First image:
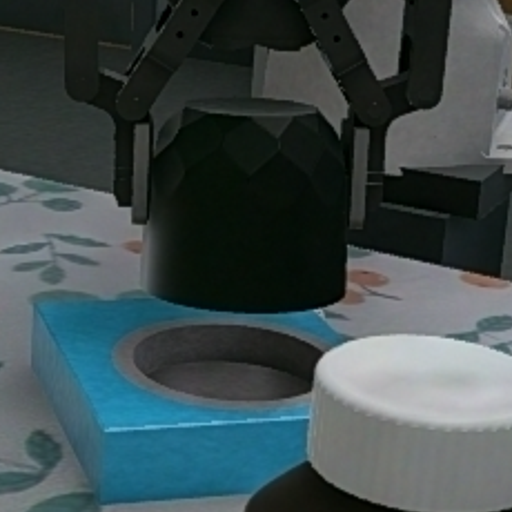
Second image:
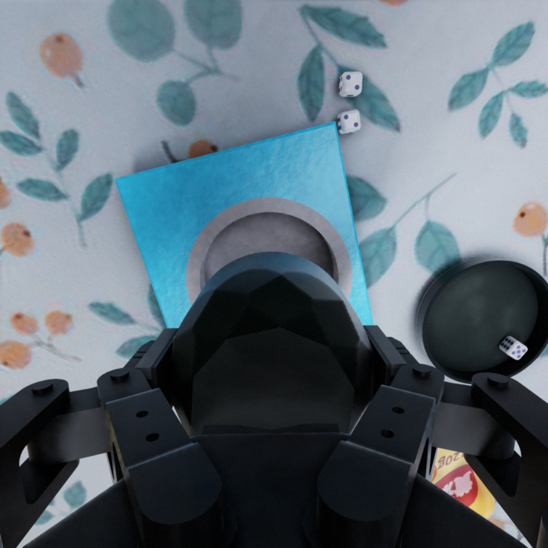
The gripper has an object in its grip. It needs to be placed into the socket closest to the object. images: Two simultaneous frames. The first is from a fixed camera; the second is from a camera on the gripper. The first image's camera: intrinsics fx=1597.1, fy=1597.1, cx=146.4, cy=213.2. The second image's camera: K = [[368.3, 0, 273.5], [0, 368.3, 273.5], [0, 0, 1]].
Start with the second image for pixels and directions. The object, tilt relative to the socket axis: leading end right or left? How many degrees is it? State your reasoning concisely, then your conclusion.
Leading end at (271, 331)
50 mm back along its center line: (271, 380)
If it were straight, that would be at (274, 392)
The difference has a component of 1.8 px left
At about 2.92 px/mm, that's 1.8 / 2.92 = 0.6 mm
Its tail end leans asin(0.6 / 50) = 1° that way, so its leading end points right
Final answer: 1° right

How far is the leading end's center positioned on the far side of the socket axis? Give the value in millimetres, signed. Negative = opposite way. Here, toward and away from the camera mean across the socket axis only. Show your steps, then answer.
The second image: leading end at (271, 331), socket at (269, 281)
The first image: leading end at (242, 286), socket at (232, 360)
Let g be the gap along the axis, d the offset away from the second image's camera, and s the offset to the right in the second image
s ≈ -0.2 mm
In the second image it looks 23.6 mm out along the axis: 0.29 g + 0.96 d = 23.6
In the first image it looks 27.7 mm out along the axis: 0.93 g - 0.37 d + 0.05 s = 27.7
Solving: g = 35.3 mm, d = 13.9 mm
Final answer: 13.9

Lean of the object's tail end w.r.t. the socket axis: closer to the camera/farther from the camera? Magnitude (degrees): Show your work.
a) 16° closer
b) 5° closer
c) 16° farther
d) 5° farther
If it were straight, the object would be seen about 24° from end-on
It's seen about 19° from end-on
Its tail end leans 24 - 19 = 5° closer to the camera, so its leading end points farther from the camera
Final answer: b
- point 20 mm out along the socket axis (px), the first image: (235, 311)
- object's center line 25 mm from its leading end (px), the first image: (245, 219)
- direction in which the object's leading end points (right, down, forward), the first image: [-0.03, 0.98, 0.21]
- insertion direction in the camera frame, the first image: [-0.05, 0.95, 0.29]
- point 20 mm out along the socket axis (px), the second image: (270, 293)
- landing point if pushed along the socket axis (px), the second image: (270, 305)
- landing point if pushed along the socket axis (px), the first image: (236, 374)
